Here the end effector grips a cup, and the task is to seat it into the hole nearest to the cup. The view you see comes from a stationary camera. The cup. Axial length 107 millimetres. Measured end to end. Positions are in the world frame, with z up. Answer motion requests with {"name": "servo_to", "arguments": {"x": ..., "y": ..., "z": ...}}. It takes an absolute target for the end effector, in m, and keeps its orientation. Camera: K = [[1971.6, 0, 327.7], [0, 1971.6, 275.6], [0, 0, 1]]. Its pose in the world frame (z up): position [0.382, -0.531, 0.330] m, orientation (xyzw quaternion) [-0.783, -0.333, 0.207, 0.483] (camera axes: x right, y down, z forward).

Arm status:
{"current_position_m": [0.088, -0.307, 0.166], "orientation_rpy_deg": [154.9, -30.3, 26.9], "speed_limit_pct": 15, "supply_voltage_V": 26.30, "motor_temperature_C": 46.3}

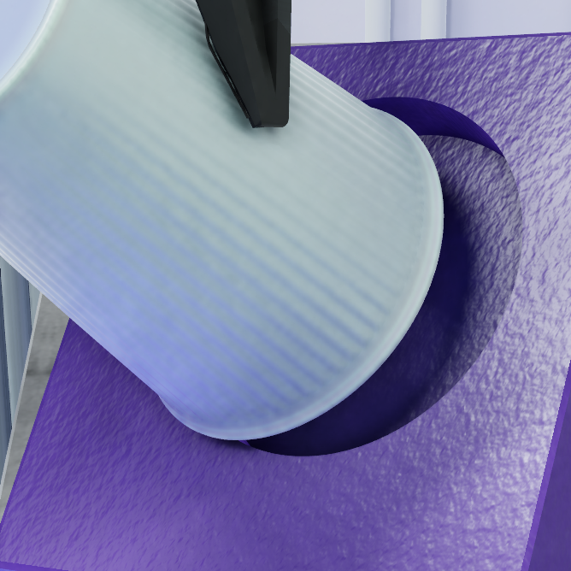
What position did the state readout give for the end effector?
[0.088, -0.307, 0.166]
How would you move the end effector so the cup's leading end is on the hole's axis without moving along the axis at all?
{"name": "servo_to", "arguments": {"x": 0.096, "y": -0.302, "z": 0.170}}
